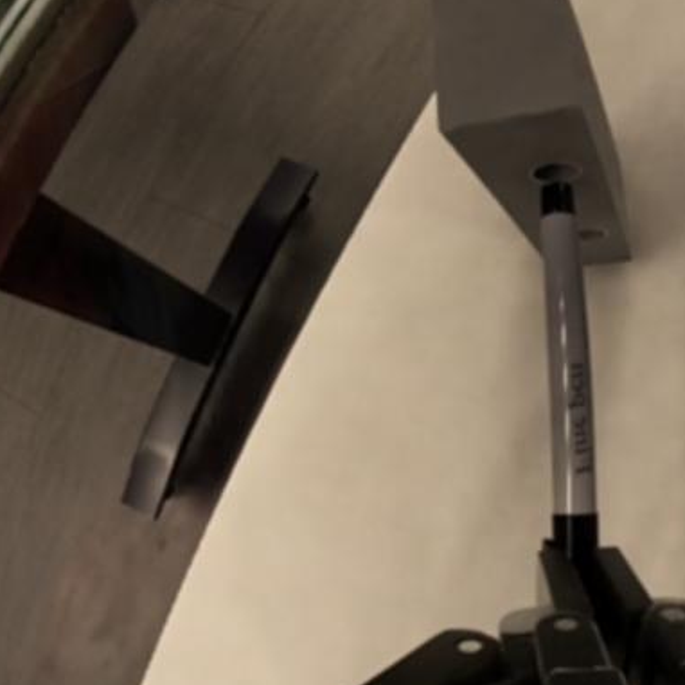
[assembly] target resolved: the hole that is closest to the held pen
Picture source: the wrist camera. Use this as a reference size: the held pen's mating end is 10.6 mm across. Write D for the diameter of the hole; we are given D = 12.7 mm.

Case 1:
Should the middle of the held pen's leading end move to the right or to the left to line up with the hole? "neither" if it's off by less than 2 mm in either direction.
neither
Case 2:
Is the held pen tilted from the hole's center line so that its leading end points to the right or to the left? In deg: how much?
right, 1°
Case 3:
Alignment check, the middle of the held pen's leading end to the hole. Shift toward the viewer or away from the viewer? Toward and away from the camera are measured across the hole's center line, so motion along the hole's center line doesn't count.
toward
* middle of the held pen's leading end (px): (556, 187)
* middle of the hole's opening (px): (556, 172)
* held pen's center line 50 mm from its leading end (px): (569, 370)
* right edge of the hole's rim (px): (580, 171)
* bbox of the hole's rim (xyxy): [532, 162, 579, 182]
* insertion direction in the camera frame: [-0.05, -1.00, 0.02]
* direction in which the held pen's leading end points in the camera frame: [-0.03, -1.00, 0.03]
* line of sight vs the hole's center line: 66°
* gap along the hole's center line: 0.0032 m
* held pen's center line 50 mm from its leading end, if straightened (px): (571, 370)
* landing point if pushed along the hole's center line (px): (555, 176)
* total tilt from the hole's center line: 1°
